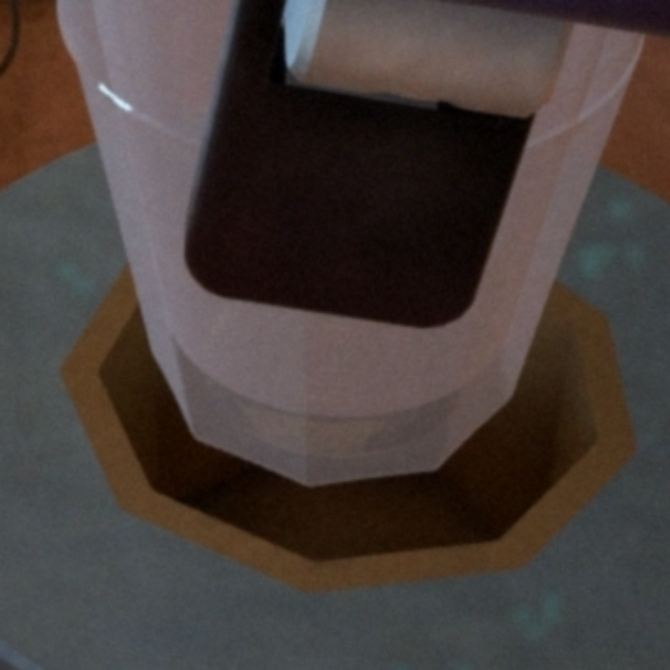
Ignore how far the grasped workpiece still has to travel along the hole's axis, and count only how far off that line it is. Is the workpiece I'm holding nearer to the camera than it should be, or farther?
It's nearer than it should be.

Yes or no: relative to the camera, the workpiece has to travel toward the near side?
No

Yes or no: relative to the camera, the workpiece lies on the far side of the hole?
No

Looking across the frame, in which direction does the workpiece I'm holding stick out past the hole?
To the left.

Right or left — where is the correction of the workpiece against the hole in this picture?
Right
